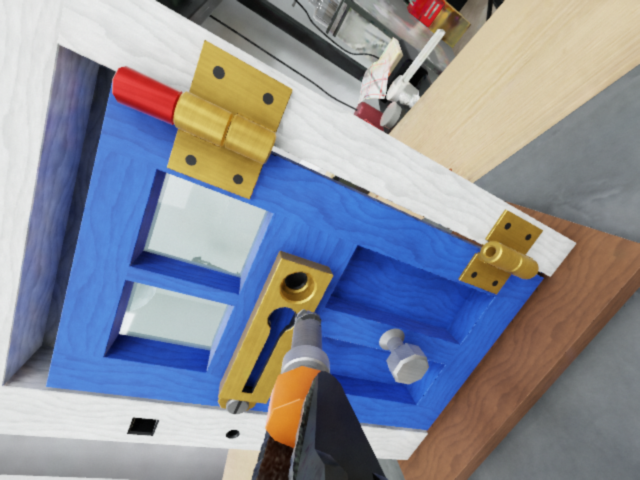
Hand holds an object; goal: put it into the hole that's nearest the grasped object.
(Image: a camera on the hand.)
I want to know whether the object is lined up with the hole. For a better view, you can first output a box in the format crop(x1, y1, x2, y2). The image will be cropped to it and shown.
crop(220, 270, 390, 440)
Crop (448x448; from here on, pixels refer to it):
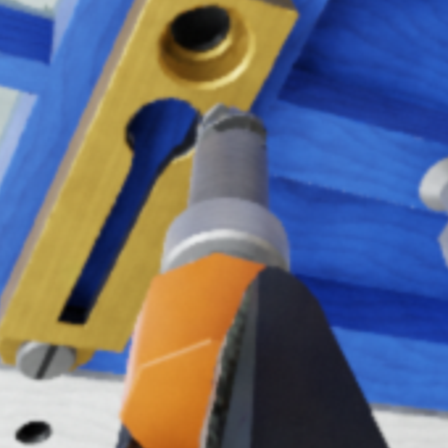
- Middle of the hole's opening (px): (206, 46)
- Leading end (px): (233, 110)
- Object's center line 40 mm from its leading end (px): (224, 297)
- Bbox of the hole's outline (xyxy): [161, 7, 250, 84]
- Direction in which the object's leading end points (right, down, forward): [-0.01, -0.34, 0.94]
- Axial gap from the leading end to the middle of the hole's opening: 18.4 mm
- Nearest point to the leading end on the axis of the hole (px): (221, 102)
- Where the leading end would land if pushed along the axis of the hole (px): (216, 54)
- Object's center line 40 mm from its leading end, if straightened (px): (288, 302)

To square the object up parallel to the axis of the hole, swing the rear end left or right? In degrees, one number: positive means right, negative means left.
11

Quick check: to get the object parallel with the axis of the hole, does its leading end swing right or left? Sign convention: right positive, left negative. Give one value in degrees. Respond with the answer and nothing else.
-11

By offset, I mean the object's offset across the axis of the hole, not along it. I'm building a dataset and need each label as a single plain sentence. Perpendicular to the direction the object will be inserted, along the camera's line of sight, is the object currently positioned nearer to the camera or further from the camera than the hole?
It is positioned further from the camera.

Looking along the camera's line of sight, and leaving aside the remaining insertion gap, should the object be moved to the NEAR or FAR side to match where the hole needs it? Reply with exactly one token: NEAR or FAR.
NEAR

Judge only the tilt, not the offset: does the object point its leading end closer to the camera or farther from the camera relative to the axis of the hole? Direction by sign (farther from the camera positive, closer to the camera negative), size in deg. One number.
5

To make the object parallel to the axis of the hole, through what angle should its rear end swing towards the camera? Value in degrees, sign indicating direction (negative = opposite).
-5

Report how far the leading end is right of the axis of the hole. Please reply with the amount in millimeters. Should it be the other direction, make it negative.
1.6

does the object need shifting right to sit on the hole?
no
